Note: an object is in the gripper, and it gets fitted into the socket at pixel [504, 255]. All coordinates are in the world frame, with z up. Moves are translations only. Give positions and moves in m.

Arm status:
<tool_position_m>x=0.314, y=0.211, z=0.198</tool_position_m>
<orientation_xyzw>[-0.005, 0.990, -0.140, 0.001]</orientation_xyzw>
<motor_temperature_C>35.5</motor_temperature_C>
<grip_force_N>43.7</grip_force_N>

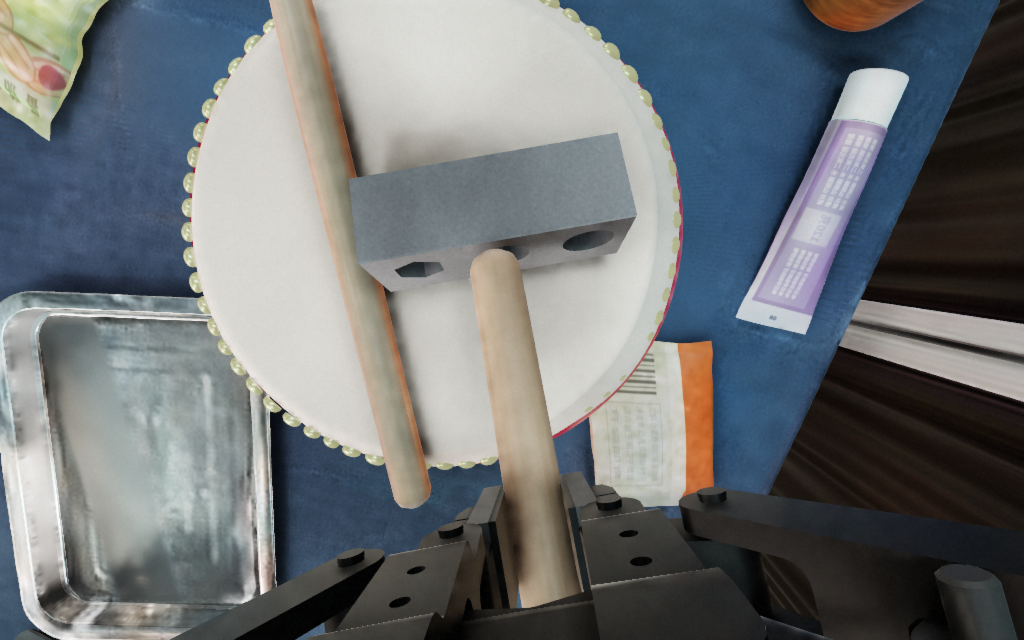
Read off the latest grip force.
43.7 N
